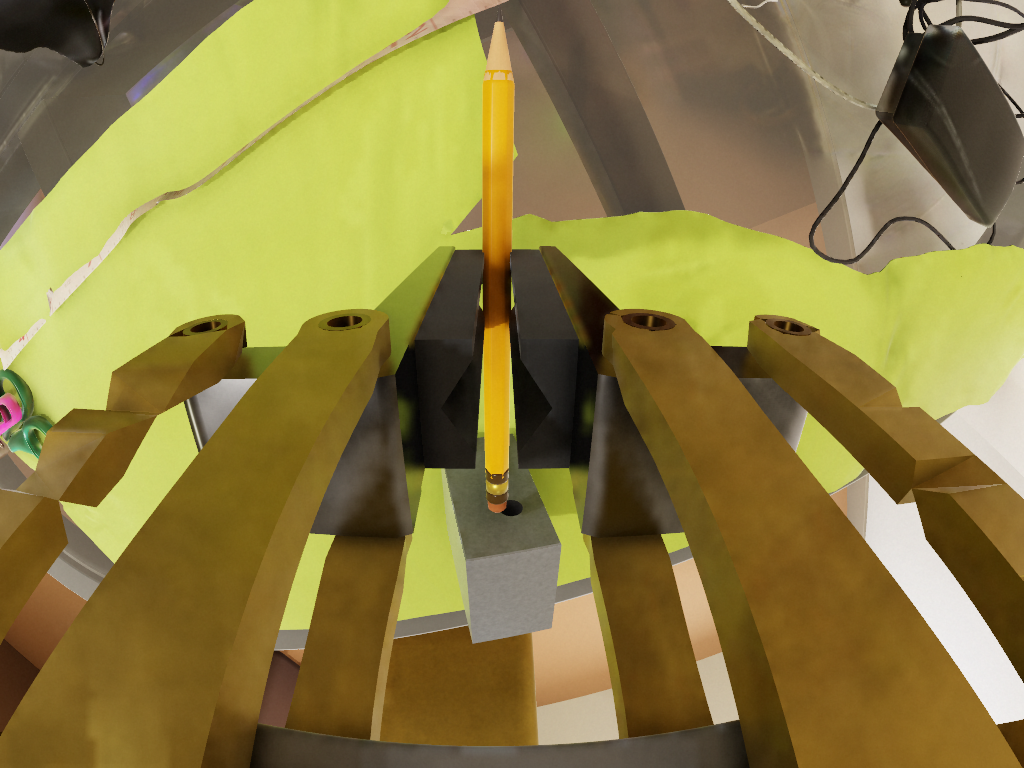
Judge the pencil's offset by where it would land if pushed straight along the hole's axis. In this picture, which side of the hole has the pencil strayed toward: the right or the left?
It has strayed toward the left.

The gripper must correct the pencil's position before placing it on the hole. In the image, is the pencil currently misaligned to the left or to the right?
To the left

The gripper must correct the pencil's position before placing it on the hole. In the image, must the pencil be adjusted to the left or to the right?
To the right

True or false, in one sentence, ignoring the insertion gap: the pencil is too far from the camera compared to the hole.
False, it is not too far from the camera.

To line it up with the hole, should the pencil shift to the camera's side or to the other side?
the other side
